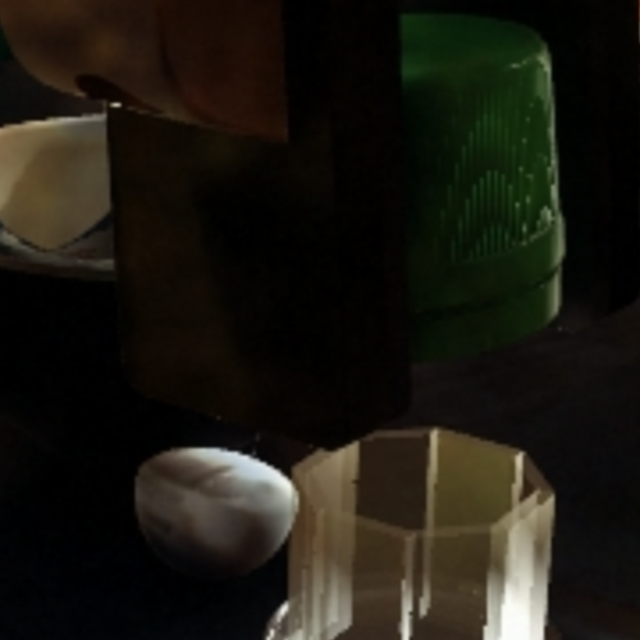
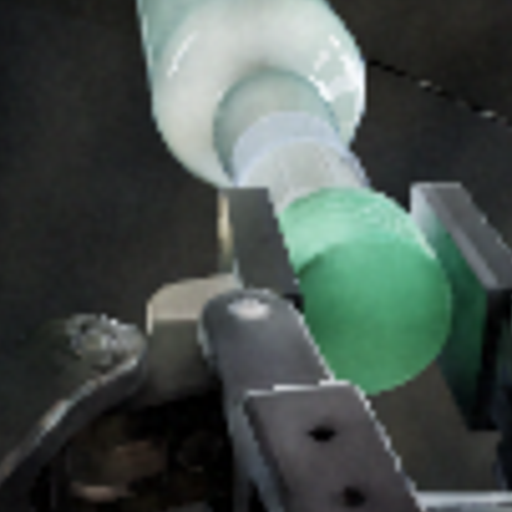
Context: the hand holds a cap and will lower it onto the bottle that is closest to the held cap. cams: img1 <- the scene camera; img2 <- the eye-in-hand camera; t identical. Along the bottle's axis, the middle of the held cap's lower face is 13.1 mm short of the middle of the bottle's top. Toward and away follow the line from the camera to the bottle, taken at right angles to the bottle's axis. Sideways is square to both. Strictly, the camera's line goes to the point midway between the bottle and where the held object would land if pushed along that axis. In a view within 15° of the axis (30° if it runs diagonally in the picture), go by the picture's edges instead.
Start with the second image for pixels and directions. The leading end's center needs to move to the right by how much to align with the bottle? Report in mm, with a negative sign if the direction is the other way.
-1.8
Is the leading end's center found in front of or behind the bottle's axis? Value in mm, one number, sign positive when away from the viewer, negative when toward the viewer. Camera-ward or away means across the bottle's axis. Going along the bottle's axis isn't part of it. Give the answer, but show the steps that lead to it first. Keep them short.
The second image: leading end at [338, 259], bottle at [317, 237]
The first image: leading end at [400, 312], bottle at [423, 480]
Let g be the gap along the axis, d the offset away from the second image's camera, and s the offset to the right in the second image
s ≈ 1.8 mm
In the second image it looks 4.3 mm out along the axis: 0.52 g + 0.85 d - 0.01 s = 4.3
In the first image it looks 12.9 mm out along the axis: 0.9 g - 0.1 d + 0.42 s = 12.9
Solving: g = 13.2 mm, d = -3.0 mm
=> -3.0
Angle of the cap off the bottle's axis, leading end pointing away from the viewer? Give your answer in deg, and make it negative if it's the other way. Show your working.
Leading end at [338, 259]
20 mm back along its center line: [365, 315]
If it were straight, that would be at [369, 330]
The difference has a component of 14.9 px toward the viewer
At about 5.82 px/mm, that's 14.9 / 5.82 = 2.6 mm
Its back end leans asin(2.6 / 20) = 7° that way, so its leading end points away from the viewer
=> 7
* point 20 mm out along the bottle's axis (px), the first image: [436, 241]
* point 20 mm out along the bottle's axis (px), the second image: [343, 301]
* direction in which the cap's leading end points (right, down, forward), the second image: [-0.06, -0.30, 0.95]
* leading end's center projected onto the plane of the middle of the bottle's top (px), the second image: [322, 219]
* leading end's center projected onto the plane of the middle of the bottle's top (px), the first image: [393, 465]
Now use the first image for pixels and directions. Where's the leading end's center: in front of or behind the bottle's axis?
behind
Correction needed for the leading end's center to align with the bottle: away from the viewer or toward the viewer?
toward
